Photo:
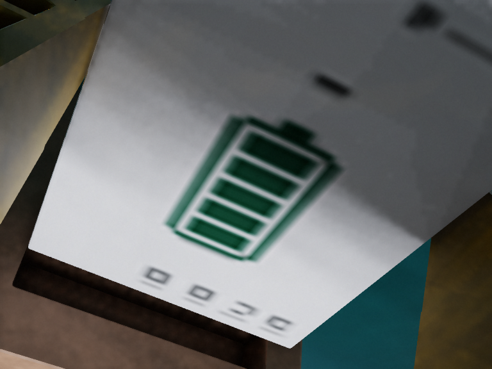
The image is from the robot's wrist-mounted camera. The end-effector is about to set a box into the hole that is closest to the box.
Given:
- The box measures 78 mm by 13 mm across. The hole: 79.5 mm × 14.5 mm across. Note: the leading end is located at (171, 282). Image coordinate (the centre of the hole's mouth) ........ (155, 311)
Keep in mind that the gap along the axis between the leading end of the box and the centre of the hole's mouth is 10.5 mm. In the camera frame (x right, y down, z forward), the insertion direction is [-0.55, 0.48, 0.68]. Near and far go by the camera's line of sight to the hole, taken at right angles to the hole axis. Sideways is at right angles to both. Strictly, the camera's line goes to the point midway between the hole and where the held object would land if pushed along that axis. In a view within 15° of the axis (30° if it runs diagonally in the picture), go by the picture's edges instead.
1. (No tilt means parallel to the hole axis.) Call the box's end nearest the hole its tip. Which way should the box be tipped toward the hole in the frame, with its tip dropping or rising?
rising
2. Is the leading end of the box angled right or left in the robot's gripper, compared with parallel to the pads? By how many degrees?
0.0°
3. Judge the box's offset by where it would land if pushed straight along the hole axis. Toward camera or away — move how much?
2.9 mm toward the camera.
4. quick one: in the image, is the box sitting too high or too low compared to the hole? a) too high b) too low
a
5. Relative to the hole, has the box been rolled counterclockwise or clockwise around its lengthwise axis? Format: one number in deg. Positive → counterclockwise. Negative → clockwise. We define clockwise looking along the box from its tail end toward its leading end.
-4.8
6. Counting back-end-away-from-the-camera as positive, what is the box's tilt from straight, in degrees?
-1.8 degrees
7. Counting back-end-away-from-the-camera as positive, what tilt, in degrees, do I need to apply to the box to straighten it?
1.8 degrees
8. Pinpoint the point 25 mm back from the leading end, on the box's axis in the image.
(206, 236)
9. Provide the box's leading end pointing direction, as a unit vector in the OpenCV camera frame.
[-0.44, 0.58, 0.69]
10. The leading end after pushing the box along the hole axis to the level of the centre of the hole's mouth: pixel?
(154, 295)
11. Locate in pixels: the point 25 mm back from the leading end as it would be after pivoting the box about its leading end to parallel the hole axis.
(217, 246)
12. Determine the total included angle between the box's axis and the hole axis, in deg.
9.1
